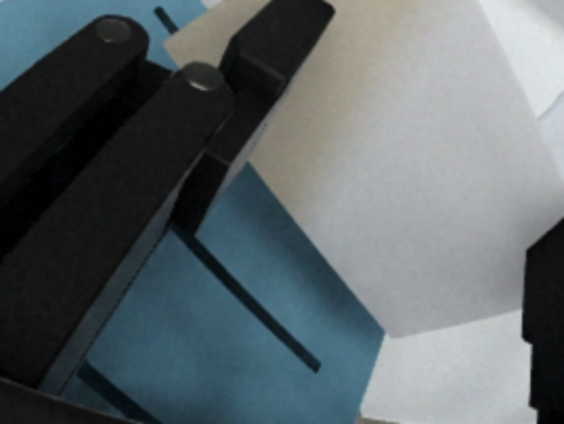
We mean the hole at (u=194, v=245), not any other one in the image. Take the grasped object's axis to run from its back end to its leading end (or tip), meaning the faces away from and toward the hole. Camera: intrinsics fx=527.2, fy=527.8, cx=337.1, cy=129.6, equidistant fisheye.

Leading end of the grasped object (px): (291, 215)
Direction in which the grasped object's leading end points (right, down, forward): [-0.82, 0.36, 0.46]
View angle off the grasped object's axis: 55 degrees
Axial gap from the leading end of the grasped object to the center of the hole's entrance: 13.8 mm
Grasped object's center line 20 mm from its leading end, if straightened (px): (383, 181)
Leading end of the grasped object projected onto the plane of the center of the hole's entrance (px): (241, 232)
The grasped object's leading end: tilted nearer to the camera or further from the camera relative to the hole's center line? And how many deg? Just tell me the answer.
6 degrees nearer
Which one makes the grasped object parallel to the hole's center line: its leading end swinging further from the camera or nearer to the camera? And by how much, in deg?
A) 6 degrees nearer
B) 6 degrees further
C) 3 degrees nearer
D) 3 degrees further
B
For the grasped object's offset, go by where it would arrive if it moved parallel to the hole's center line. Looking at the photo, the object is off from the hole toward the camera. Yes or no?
No
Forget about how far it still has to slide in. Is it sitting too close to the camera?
No
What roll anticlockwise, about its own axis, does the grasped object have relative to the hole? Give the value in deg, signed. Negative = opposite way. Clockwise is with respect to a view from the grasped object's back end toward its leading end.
1
